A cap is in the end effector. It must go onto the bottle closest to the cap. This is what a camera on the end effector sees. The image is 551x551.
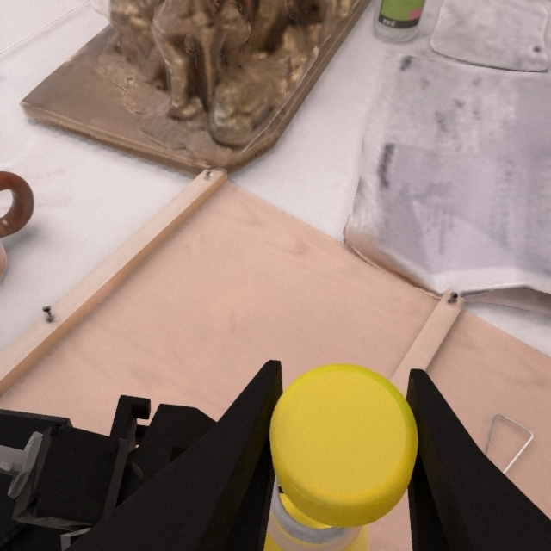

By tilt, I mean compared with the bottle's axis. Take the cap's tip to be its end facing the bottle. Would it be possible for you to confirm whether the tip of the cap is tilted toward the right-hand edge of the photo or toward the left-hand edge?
It is tilted toward the right-hand edge.

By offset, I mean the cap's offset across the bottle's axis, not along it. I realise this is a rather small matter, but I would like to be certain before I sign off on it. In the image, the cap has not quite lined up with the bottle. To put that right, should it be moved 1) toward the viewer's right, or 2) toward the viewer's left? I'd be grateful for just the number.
2

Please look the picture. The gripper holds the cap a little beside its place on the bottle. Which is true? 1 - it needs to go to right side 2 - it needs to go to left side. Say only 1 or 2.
2
